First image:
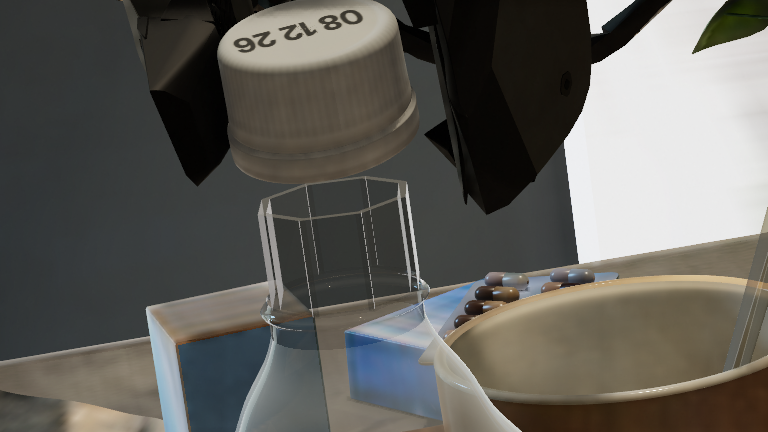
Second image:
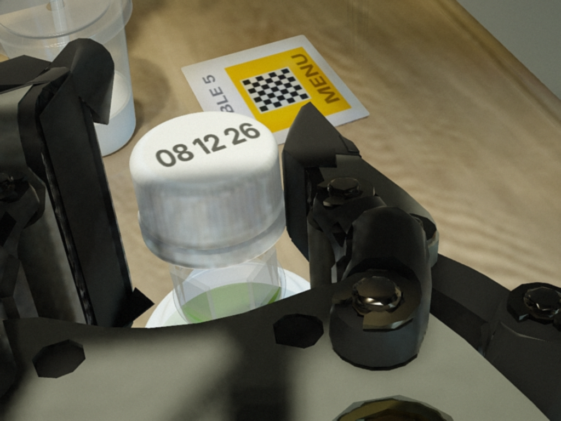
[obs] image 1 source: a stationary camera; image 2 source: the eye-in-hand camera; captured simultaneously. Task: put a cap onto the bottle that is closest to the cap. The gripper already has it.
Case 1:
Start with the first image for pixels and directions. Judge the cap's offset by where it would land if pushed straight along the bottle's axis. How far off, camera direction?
2 mm too far from the camera.
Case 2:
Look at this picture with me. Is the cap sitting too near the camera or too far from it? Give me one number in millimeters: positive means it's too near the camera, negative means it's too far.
-2 mm
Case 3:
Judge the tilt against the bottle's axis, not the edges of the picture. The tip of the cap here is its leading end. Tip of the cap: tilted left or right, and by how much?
Right by 2°
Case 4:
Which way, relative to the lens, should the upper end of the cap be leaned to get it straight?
Away from the lens
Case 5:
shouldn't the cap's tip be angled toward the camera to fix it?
yes
